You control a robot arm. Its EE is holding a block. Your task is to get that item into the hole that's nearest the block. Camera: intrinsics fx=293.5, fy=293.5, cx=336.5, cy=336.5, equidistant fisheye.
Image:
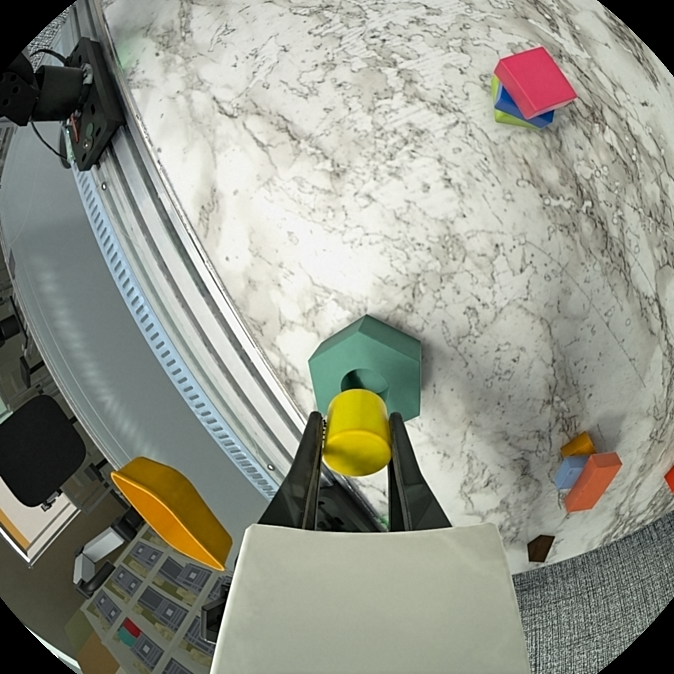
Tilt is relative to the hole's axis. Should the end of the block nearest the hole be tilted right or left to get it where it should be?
right
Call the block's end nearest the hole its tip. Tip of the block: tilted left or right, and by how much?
Left by 12°
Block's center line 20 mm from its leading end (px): (357, 439)
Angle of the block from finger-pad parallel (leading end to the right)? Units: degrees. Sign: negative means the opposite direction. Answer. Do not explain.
0
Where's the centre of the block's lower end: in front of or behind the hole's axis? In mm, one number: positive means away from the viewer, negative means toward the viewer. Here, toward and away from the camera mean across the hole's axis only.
-12.0
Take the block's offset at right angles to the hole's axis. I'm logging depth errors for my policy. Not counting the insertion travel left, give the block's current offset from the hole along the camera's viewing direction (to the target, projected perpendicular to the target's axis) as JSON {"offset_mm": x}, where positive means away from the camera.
{"offset_mm": -12.0}
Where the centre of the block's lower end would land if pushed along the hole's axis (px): (369, 374)
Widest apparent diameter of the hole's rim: 49 px
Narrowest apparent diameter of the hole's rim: 40 px
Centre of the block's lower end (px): (357, 412)
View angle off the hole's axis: 36°
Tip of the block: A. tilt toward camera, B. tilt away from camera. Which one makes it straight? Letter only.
A
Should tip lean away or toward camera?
toward
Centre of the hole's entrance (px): (364, 389)
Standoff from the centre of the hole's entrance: 37.5 mm
